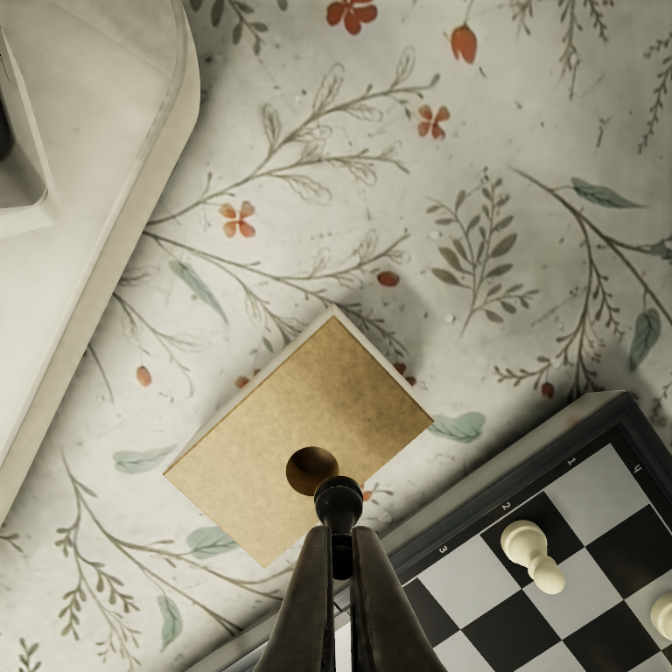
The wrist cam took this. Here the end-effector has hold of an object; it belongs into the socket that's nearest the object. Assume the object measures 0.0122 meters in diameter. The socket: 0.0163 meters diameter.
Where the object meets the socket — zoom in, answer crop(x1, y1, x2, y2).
crop(230, 410, 490, 670)
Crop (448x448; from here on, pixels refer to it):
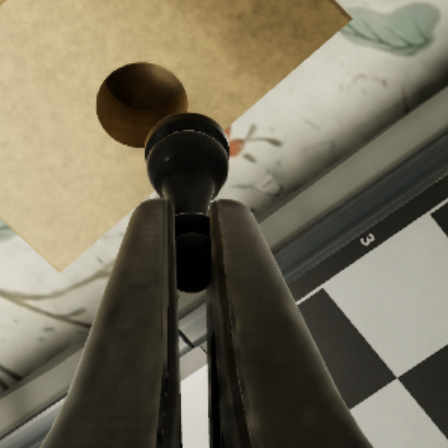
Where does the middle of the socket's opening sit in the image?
[141, 105]
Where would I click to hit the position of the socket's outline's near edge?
[143, 62]
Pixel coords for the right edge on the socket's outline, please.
[188, 106]
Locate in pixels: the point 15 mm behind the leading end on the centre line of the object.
[189, 225]
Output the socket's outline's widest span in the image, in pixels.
92 px
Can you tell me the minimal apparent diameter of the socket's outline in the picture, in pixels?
85 px
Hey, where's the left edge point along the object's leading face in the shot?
[145, 144]
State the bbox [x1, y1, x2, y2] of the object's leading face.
[145, 110, 228, 179]
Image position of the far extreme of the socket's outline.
[140, 148]
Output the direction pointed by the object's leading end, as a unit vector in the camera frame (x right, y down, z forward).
[-0.02, -0.33, 0.94]
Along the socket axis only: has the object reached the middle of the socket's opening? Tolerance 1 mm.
no
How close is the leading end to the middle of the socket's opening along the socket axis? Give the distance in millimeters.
22.4 mm
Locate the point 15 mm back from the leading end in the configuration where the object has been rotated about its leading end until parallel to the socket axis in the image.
[189, 208]
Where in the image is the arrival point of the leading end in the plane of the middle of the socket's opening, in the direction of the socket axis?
[184, 78]
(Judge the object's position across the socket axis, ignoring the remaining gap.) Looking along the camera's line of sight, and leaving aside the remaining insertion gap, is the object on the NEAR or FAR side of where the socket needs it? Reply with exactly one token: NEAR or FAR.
NEAR
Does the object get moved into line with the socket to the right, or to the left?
left
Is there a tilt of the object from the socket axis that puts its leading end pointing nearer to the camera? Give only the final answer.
yes
